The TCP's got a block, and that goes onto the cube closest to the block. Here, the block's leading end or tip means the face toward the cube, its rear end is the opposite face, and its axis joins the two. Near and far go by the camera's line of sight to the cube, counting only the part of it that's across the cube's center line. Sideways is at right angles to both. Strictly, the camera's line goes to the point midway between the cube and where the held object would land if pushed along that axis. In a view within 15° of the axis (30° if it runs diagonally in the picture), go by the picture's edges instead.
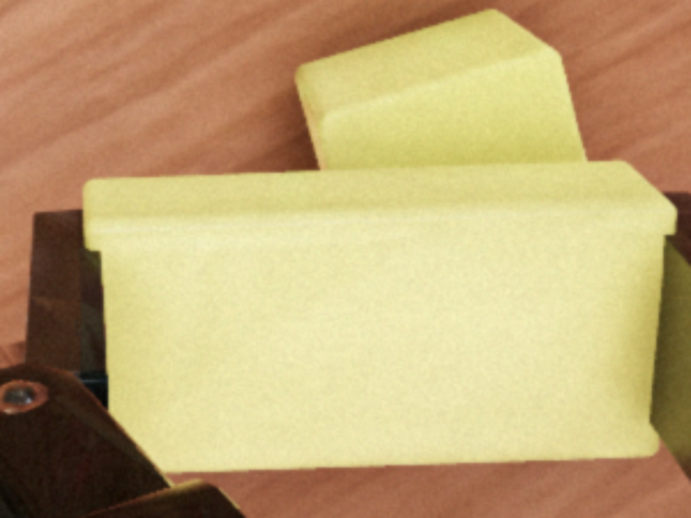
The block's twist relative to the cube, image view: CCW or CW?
CW
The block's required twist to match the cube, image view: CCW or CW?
CCW
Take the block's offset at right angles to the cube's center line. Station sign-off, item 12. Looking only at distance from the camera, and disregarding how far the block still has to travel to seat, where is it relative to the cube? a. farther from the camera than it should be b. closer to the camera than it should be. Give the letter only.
a
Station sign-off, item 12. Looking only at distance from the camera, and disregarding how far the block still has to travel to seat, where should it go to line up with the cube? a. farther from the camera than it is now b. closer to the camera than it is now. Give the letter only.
b
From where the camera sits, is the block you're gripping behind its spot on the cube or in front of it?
Behind
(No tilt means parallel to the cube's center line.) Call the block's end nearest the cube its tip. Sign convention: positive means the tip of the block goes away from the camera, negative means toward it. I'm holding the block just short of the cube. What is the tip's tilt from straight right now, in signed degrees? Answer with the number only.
-5
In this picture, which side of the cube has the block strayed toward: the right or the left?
It has strayed toward the left.
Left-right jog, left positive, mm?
-16.0 mm
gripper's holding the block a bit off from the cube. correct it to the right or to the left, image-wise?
to the right
